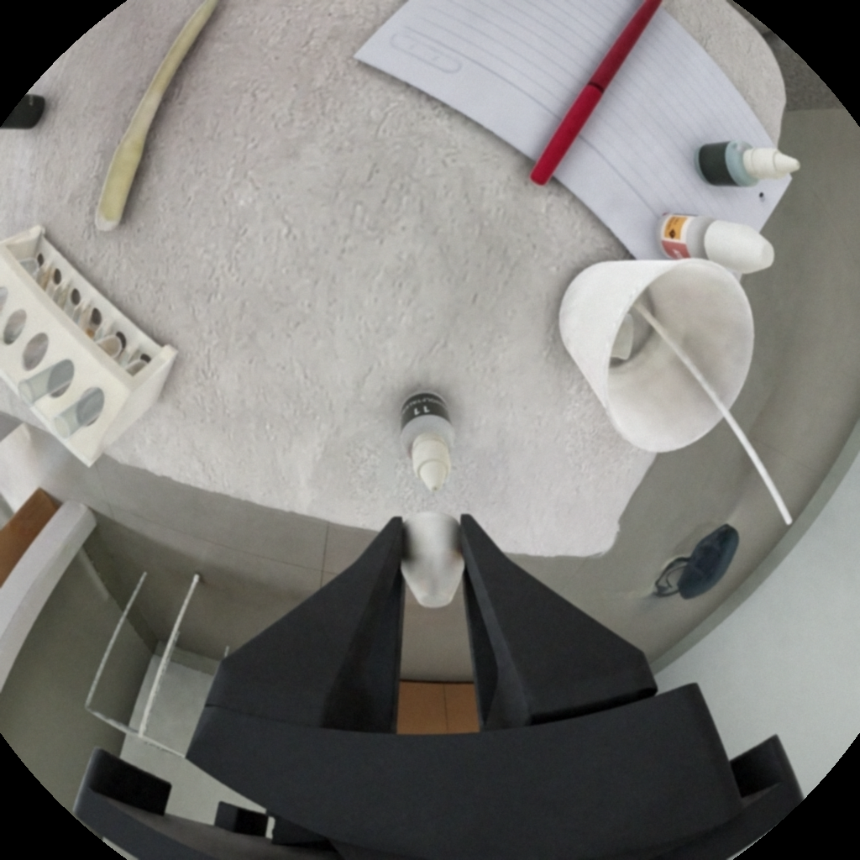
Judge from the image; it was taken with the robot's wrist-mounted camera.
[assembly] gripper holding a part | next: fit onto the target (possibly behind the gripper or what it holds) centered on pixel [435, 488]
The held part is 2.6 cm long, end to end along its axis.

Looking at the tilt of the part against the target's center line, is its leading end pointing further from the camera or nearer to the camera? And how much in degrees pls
4° nearer
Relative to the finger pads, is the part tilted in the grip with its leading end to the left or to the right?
left
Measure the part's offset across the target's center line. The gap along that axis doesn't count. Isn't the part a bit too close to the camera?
No
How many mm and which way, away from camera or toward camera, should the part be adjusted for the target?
6.9 mm toward the camera.
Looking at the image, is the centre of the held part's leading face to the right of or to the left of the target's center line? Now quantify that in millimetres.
2.8 mm left
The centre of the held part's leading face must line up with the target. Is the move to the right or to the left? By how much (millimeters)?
2.8 mm right
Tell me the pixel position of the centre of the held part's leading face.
(430, 530)
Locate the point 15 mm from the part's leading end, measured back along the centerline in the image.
(433, 569)
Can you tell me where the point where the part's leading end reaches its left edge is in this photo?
(400, 532)
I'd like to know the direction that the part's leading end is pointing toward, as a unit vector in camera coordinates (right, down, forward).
[-0.05, -0.57, 0.82]
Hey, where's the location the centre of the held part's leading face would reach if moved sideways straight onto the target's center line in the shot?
(437, 514)
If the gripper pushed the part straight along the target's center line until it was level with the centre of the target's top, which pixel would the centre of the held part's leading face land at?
(428, 504)
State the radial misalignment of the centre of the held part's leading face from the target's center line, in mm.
7.4
